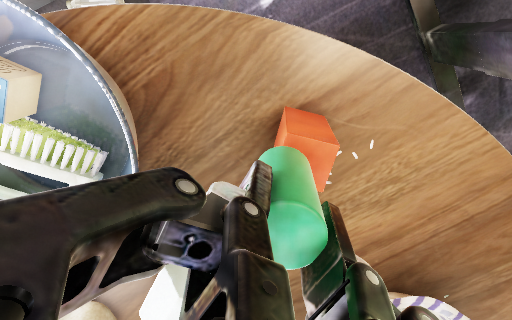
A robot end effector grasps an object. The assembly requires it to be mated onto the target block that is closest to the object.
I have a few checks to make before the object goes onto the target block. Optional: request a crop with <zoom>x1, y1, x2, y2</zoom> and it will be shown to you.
<zoom>180, 110, 350, 280</zoom>
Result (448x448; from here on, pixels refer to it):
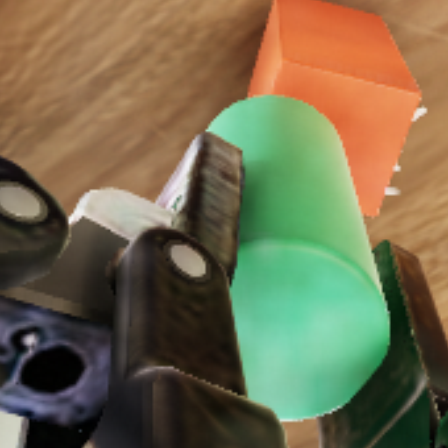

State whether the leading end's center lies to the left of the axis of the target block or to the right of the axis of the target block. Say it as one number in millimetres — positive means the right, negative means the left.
-12

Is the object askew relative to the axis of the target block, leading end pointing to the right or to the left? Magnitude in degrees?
0°

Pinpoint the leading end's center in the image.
[271, 161]

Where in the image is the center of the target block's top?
[331, 141]

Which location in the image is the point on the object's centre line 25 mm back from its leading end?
[273, 219]

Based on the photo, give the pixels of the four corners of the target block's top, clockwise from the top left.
[281, 57], [424, 93], [377, 219], [243, 185]

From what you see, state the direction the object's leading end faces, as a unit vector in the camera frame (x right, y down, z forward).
[0.07, -0.37, 0.93]

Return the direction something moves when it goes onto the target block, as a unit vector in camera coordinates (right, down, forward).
[0.07, -0.38, 0.92]

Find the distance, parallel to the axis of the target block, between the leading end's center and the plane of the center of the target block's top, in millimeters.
5 mm

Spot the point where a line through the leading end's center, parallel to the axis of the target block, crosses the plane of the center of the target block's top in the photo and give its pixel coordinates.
[271, 152]

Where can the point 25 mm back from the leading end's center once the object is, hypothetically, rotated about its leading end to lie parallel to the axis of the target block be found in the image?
[272, 221]
